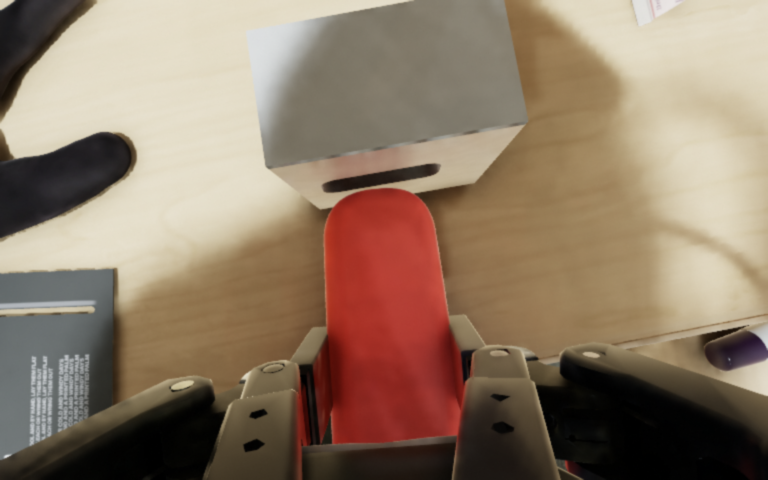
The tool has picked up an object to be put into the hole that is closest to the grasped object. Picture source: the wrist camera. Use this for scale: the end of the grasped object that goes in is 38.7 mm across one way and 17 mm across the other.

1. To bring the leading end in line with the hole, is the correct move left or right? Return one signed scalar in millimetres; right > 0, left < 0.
+2.3
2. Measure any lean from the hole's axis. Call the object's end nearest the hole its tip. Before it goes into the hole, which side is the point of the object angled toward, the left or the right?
It's angled toward the right.
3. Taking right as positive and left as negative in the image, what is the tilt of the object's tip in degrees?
4°
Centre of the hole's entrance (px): [380, 178]
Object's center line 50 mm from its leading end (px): [389, 342]
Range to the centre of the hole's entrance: 13.4 cm
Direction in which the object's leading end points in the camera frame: [-0.10, -0.99, 0.08]
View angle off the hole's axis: 77°
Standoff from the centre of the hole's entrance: 3.5 mm
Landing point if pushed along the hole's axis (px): [373, 181]
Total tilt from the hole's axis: 4°
